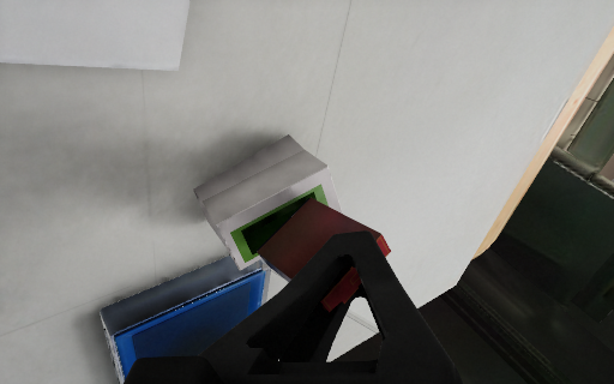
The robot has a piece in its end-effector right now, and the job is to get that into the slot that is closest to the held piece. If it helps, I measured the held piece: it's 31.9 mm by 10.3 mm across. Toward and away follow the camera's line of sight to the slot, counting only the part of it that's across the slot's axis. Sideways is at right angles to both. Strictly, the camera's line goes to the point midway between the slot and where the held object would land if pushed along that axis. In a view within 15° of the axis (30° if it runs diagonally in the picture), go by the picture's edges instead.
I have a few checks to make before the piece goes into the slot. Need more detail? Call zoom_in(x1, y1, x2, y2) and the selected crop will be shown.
zoom_in(190, 100, 420, 330)
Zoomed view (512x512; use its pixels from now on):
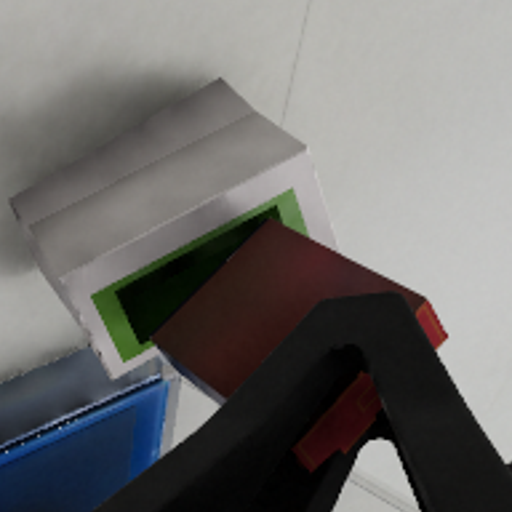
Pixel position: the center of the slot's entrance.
(208, 274)
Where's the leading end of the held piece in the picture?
(220, 291)
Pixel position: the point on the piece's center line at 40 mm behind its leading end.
(361, 382)
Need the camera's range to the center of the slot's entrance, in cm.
19.7 cm
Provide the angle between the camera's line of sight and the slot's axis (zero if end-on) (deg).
35°
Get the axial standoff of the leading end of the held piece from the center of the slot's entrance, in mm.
7 mm
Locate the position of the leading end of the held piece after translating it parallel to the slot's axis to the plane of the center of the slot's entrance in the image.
(204, 274)
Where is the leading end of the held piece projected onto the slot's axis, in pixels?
(223, 291)
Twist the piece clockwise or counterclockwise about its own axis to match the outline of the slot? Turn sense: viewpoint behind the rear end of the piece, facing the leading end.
clockwise
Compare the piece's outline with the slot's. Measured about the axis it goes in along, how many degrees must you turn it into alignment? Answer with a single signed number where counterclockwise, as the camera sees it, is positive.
-12 degrees
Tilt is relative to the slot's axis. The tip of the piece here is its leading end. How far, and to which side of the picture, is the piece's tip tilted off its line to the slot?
10° to the left
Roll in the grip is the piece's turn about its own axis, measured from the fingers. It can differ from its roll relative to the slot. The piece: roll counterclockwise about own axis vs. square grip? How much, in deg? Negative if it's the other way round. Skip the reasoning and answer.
11
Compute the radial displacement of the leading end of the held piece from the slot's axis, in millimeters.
1 mm
